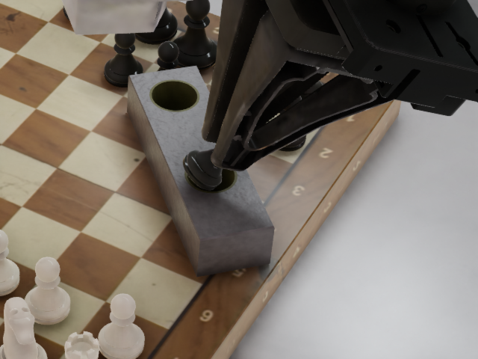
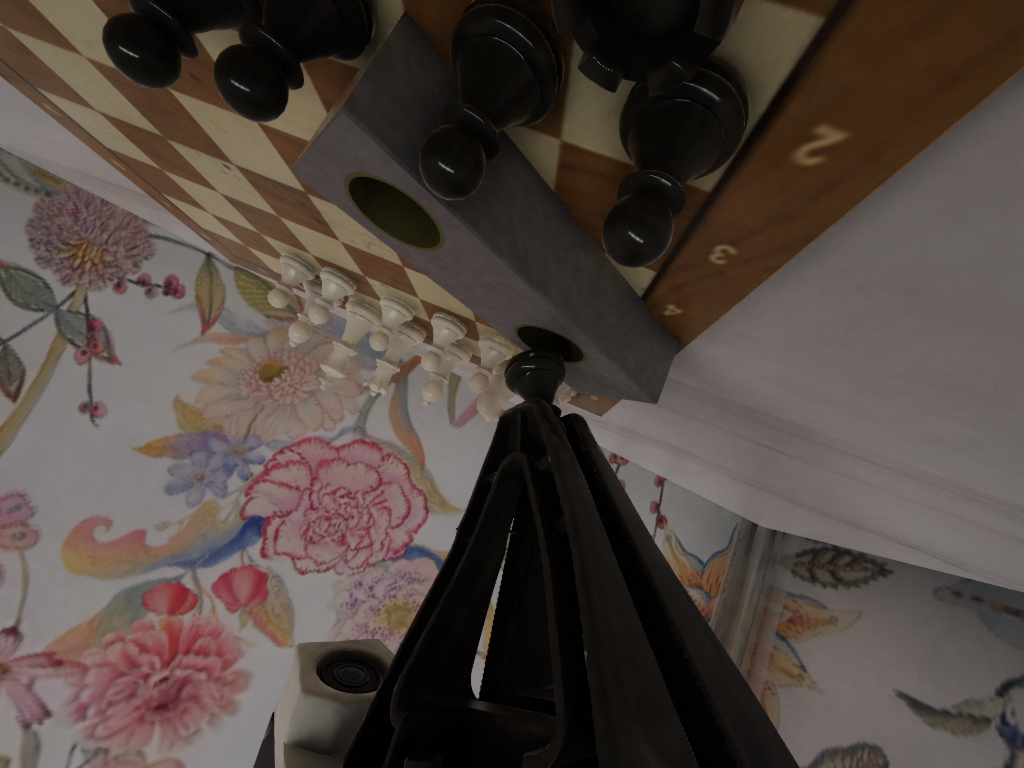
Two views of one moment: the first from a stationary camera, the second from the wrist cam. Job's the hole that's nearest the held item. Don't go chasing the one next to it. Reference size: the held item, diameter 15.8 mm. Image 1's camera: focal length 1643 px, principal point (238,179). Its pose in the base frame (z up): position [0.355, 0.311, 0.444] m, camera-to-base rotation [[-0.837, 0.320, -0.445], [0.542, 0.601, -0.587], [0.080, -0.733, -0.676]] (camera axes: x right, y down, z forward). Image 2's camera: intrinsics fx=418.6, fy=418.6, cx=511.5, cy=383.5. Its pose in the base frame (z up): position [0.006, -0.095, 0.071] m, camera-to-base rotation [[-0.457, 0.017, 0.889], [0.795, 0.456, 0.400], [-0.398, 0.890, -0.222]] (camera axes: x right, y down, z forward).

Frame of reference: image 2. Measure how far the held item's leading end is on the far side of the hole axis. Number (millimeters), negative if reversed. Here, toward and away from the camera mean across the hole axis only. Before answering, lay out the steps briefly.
Image 2: leading end at (533,366), hole at (549,345)
Image 1: leading end at (198,173), hole at (210,175)
Let g be the gap along the axis, d the offset away from image 2's camera, and s the offset to the right in image 2
s ≈ -1.6 mm
In image 2 it looks 6.9 mm out along the axis: 0.94 g + 0.34 d = 6.9
In image 1 it looks 0.1 mm out along the axis: 0.74 g - 0.6 d - 0.31 s = 0.1
Solving: g = 4.9 mm, d = 6.7 mm
Answer: 6.7
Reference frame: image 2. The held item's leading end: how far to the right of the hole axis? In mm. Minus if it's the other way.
-1.6
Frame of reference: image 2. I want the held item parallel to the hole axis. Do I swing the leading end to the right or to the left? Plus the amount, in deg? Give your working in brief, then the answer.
Leading end at (533,366)
10 mm back along its center line: (540,398)
If it were straight, that would be at (518,401)
The difference has a component of 19.0 px to the right
At about 3.98 px/mm, that's 19.0 / 3.98 = 4.8 mm
Its back end leans asin(4.8 / 10) = 29° that way, so its leading end points to the left
Answer: 29° right
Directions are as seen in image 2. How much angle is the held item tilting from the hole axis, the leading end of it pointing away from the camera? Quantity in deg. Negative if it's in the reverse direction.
25
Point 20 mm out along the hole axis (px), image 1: (214,134)
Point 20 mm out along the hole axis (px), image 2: (517,418)
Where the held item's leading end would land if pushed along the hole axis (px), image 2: (540,350)
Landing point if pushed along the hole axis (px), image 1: (197,183)
